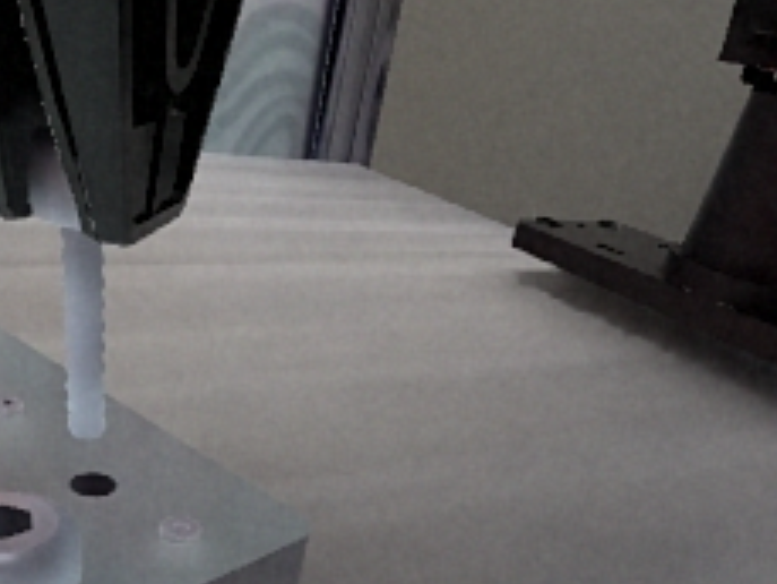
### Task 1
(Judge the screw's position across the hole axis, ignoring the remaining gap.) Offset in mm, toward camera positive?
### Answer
2 mm

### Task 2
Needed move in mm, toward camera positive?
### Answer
-2 mm

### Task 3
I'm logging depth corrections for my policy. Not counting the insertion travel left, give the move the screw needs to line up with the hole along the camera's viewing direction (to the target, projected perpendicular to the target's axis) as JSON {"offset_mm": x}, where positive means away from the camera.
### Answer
{"offset_mm": 2}

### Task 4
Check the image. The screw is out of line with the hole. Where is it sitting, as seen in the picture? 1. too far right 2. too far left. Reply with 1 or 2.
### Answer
2

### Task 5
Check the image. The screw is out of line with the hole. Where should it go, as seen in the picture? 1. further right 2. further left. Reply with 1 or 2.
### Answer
1
